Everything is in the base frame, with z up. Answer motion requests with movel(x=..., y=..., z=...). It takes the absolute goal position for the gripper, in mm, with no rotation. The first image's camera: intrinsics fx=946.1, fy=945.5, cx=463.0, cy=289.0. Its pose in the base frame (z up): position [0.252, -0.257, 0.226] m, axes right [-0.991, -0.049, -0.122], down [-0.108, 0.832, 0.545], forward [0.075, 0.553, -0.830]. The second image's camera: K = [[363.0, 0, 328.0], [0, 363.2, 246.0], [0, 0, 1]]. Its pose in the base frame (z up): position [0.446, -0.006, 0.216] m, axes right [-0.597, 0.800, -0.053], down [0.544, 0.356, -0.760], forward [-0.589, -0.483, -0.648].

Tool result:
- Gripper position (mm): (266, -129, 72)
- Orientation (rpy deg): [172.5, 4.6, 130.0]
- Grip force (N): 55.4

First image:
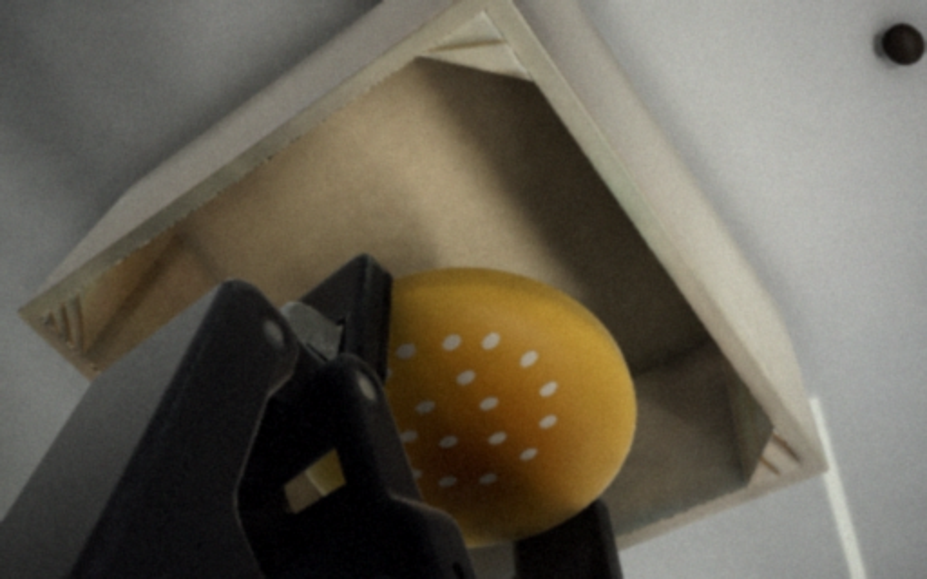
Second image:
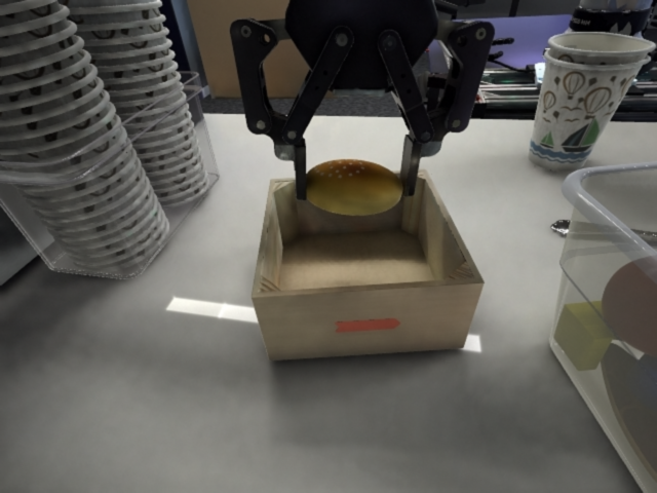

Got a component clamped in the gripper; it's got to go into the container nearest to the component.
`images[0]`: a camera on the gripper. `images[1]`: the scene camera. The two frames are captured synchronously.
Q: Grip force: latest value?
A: 55.4 N
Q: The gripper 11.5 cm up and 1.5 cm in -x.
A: movel(x=251, y=-129, z=187)
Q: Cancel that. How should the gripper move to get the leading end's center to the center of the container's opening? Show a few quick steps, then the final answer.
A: Now at (266, -129, 72)
Move by (11, 10, -14)
x: 266 + 11 = 277
y: -129 + 10 = -119
z: 72 - 14 = 58
Answer: movel(x=277, y=-119, z=58)
